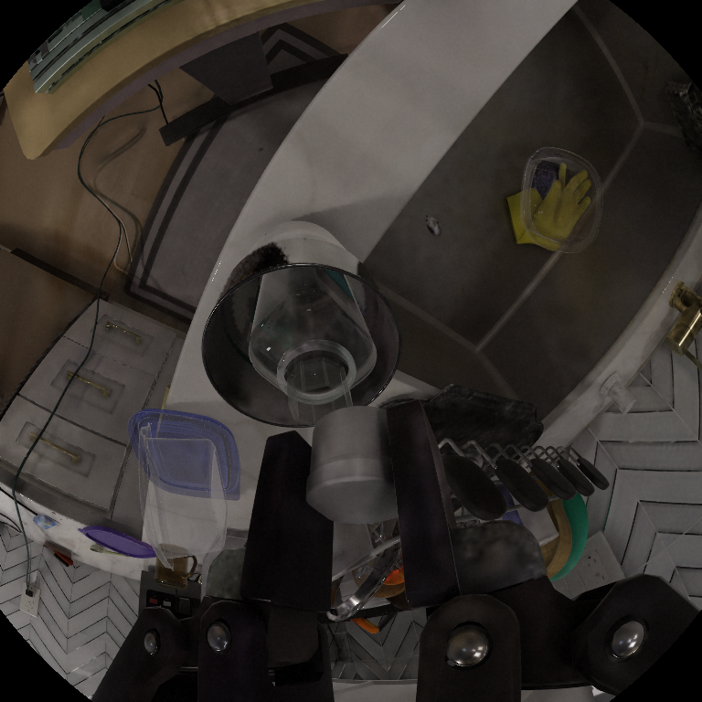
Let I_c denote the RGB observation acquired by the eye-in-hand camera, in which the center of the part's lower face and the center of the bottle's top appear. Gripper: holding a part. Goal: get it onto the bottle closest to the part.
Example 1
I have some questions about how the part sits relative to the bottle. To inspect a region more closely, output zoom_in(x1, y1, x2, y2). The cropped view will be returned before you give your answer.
zoom_in(240, 330, 440, 530)
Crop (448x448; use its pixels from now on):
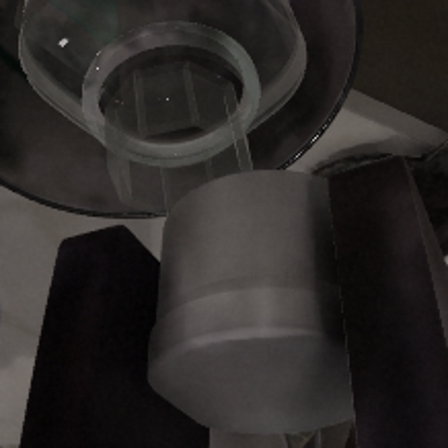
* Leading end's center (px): [268, 239]
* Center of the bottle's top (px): [182, 172]
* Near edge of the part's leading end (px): [258, 167]
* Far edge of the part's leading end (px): [275, 294]
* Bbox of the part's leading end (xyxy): [162, 167, 372, 295]
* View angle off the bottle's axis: 47.2°
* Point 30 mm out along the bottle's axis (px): [219, 399]
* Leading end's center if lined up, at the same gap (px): [194, 249]
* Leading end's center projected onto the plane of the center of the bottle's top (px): [248, 163]
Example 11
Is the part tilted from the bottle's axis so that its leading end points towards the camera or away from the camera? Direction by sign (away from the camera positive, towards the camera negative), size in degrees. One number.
1.8
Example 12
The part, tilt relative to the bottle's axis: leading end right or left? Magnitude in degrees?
10.1° right
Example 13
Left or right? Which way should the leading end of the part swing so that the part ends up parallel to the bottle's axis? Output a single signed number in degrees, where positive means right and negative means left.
-10.1
